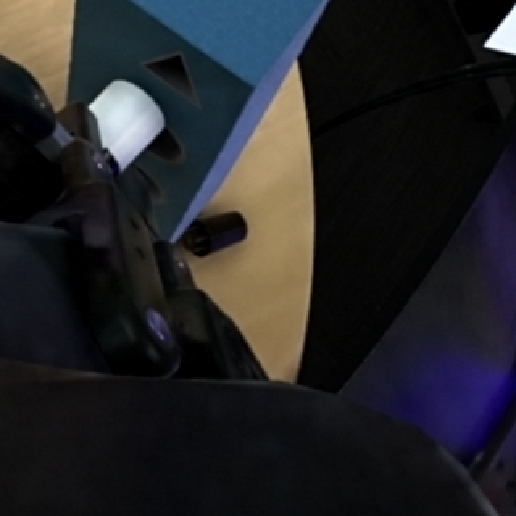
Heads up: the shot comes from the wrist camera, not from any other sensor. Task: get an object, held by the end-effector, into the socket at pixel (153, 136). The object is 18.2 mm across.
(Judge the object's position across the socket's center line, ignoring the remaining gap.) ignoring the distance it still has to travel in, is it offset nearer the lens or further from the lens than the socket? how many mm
nearer the lens, 12 mm

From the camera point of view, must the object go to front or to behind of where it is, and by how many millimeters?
To behind, 12 mm
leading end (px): (138,104)
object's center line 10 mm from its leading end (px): (113,129)
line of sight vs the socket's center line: 66°
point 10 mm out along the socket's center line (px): (130,160)
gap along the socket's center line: 2 mm
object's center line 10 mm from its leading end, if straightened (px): (114,129)
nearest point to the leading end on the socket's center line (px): (149,139)
